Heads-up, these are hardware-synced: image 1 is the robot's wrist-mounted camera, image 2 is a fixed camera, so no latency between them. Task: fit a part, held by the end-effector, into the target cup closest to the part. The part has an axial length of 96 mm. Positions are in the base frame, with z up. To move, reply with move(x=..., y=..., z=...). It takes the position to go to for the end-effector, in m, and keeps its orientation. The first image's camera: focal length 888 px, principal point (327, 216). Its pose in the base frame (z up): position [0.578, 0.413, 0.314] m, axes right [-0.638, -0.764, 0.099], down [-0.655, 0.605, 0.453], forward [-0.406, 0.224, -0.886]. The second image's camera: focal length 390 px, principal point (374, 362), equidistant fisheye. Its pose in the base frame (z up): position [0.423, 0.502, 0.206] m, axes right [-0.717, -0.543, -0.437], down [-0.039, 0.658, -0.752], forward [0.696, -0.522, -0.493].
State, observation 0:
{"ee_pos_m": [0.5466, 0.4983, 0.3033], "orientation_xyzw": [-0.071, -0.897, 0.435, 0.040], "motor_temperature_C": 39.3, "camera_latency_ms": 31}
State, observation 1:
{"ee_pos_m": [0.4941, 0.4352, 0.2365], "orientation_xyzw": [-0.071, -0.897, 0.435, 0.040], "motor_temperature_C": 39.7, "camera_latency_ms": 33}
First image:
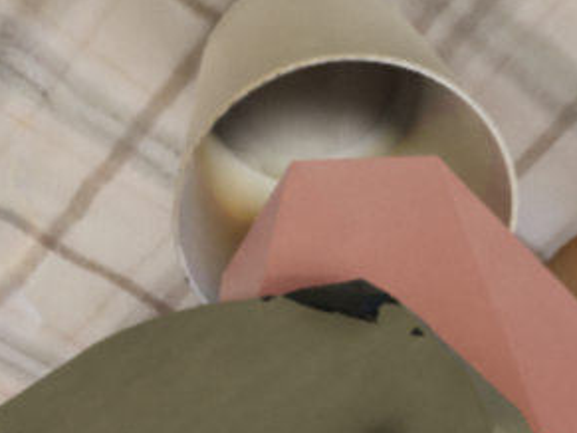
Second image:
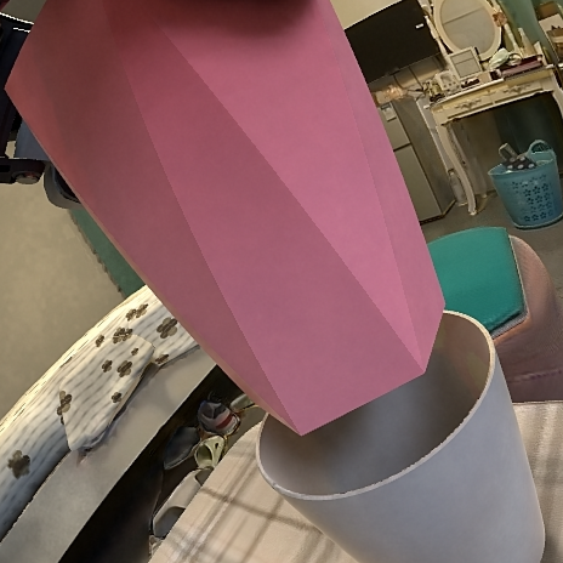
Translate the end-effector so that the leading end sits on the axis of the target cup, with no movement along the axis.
move(x=0.4977, y=0.4337, z=0.2365)
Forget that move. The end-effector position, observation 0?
[0.5466, 0.4983, 0.3033]
